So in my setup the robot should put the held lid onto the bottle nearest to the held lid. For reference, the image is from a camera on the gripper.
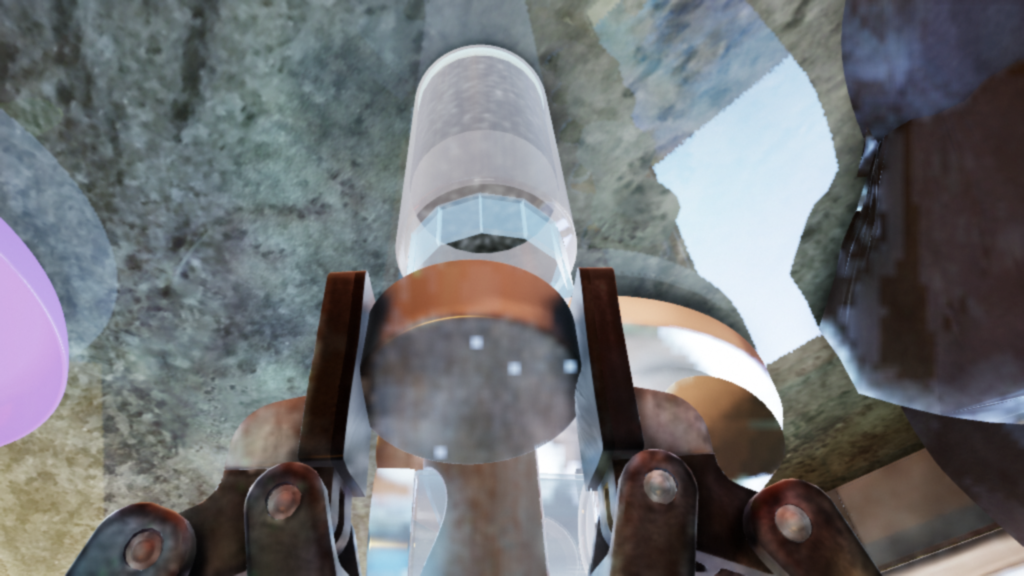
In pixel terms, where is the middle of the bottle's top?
(488, 295)
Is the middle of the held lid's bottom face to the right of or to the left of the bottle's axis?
left
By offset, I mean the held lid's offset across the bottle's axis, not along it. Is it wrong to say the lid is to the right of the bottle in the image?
Yes
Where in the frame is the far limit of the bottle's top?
(489, 352)
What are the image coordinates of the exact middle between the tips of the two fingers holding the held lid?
(470, 292)
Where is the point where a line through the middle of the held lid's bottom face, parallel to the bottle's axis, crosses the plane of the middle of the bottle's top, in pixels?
(470, 301)
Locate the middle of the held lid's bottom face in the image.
(471, 340)
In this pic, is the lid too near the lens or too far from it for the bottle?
Too far
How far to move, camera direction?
1.4 mm toward the camera.
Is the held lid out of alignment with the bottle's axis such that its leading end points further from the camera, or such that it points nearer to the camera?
further
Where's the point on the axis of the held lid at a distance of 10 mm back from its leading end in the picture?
(471, 377)
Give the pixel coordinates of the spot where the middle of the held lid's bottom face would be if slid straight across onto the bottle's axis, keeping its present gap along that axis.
(490, 335)
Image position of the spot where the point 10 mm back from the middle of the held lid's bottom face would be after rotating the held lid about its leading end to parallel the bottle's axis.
(471, 378)
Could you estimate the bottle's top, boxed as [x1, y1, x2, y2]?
[403, 228, 571, 352]
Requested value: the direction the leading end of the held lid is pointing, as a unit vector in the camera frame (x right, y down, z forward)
[-0.06, -0.65, 0.76]
